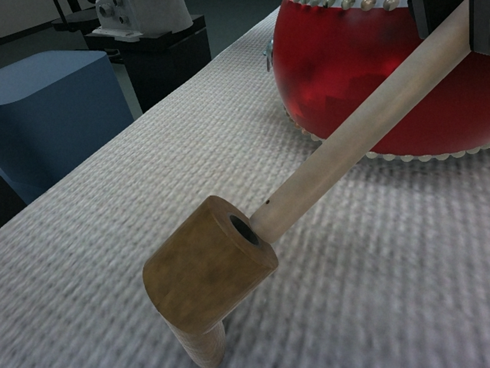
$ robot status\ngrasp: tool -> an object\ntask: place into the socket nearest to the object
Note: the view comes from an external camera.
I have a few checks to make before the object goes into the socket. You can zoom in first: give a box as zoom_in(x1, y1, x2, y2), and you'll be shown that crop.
zoom_in(220, 130, 370, 280)
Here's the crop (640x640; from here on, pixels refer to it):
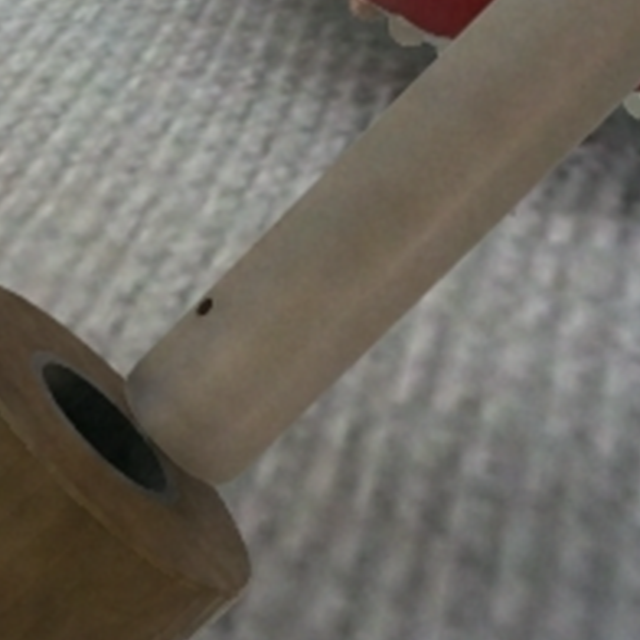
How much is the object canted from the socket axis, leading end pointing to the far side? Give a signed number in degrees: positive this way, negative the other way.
0
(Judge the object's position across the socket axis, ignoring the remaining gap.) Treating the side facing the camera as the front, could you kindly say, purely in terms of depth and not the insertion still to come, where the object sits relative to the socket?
Behind it
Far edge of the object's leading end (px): [178, 427]
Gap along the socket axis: 2 mm
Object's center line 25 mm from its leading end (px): [339, 267]
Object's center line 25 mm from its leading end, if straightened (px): [341, 269]
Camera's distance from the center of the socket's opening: 12.2 cm
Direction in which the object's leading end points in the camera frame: [-0.69, 0.71, 0.15]
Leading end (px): [167, 439]
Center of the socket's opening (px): [104, 425]
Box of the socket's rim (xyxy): [42, 362, 166, 491]
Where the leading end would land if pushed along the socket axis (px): [153, 453]
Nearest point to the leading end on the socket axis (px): [120, 410]
